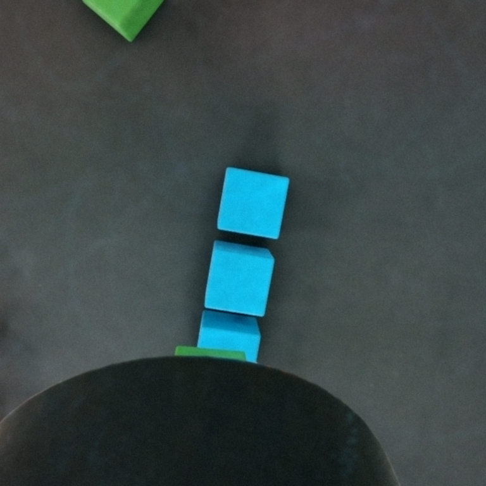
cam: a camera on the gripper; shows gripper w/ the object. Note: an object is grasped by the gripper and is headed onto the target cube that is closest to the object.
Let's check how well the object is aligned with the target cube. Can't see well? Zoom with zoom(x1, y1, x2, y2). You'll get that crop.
zoom(130, 260, 310, 440)
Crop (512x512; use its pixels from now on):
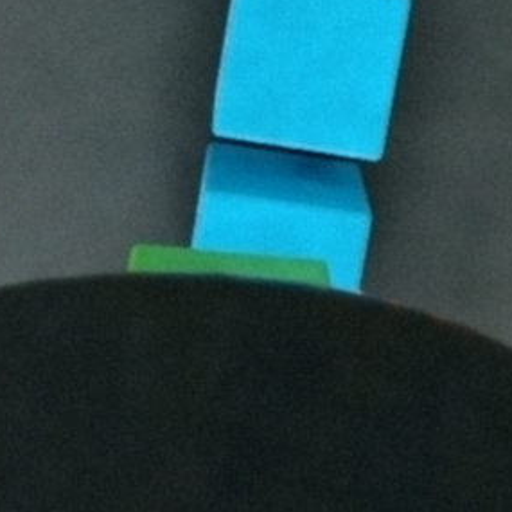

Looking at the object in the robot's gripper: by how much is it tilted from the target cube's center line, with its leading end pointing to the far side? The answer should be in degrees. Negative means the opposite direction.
1

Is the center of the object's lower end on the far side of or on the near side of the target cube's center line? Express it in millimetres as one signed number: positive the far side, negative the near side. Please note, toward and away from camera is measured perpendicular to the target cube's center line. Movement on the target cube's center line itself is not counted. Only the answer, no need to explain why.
-2.6

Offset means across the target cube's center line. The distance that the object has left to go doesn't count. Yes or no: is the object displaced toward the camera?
Yes

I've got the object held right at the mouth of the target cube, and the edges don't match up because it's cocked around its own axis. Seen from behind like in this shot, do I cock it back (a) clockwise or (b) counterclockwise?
a

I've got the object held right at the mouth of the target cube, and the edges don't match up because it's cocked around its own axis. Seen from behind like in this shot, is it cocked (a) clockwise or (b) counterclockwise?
b

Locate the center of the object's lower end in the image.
[222, 343]

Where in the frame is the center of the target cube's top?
[274, 282]

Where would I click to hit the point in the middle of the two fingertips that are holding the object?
[221, 336]

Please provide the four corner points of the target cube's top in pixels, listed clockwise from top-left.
[203, 188], [373, 213], [344, 374], [176, 350]

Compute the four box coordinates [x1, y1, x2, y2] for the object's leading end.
[116, 241, 328, 441]

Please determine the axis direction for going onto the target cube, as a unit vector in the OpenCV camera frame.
[-0.05, -0.15, 0.99]

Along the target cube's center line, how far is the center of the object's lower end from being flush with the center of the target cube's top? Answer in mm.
30.5 mm

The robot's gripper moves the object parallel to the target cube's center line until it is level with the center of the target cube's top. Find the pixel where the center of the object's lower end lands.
[225, 268]
